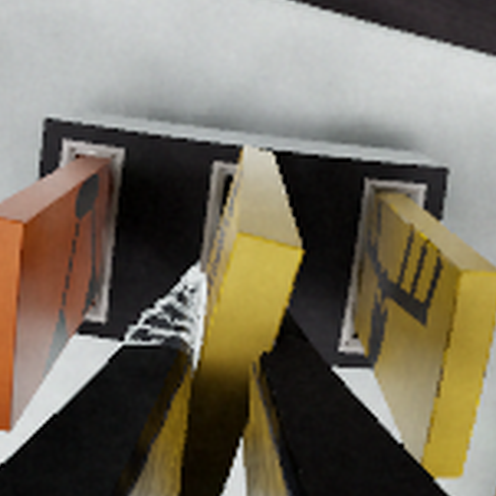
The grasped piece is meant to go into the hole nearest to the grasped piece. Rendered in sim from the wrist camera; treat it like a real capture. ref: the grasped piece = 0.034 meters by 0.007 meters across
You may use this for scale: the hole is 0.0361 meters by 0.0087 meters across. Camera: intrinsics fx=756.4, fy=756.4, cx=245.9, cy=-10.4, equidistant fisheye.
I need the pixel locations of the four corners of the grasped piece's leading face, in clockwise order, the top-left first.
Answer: (243, 144), (274, 153), (231, 295), (201, 286)
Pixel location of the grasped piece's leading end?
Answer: (237, 221)
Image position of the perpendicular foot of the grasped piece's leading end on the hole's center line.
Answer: (233, 255)
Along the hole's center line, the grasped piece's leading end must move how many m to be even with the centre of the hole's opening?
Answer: Hard to tell when looking along the axis: about 0.0000 to 0.0120 m. A look from the side would help.
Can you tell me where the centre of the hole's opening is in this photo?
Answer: (233, 255)
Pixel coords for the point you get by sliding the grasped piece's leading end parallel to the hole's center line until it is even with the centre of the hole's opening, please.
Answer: (237, 220)
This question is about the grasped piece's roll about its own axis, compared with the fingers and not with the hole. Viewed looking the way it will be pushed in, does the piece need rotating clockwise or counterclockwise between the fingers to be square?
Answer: counterclockwise
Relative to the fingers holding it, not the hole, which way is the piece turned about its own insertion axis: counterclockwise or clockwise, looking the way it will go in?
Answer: Clockwise
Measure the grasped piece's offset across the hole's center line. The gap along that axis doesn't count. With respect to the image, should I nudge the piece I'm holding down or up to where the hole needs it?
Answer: down
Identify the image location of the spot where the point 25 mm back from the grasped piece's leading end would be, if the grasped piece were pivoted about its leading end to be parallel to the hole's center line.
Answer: (236, 248)
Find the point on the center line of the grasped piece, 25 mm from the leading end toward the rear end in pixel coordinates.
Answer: (235, 246)
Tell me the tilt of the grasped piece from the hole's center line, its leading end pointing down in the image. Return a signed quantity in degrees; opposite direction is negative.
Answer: 1
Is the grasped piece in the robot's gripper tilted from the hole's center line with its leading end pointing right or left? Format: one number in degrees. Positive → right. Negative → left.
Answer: 0
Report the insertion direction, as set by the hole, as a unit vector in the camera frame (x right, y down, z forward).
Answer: [0.00, 0.10, 1.00]
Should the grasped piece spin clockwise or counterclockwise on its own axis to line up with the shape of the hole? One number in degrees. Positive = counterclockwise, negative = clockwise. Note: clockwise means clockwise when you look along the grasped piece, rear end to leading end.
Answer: 9
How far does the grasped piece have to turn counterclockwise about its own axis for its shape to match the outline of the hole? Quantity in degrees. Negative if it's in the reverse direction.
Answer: 9
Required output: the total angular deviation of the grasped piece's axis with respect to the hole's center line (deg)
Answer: 1
